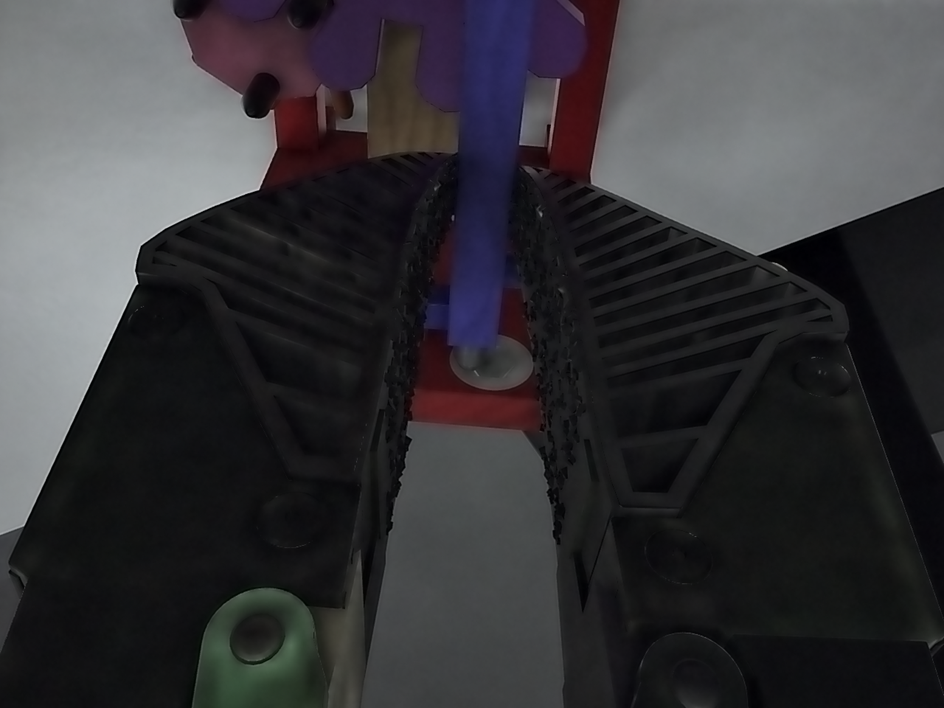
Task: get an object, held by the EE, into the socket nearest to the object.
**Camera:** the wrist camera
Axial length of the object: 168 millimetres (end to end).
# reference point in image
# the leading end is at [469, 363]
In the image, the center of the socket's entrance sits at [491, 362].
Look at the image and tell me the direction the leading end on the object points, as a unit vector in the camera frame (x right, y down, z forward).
[-0.06, 0.68, 0.73]
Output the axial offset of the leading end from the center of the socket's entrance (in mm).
3.3
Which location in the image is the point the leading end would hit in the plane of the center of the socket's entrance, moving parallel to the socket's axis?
[468, 377]
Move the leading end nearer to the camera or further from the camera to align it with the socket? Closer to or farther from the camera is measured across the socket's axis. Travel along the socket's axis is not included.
further
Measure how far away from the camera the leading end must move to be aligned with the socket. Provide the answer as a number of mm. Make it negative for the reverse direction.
4.4
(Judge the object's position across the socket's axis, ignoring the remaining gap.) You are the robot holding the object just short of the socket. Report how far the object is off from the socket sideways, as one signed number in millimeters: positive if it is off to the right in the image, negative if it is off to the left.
-3.8 mm
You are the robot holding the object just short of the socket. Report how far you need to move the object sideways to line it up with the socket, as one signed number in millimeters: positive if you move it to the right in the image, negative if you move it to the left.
+3.8 mm
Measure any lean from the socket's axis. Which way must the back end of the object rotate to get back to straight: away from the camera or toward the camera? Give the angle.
Away from the camera, 5.4°
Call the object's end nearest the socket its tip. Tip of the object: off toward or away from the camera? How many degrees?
Away, 5.4°
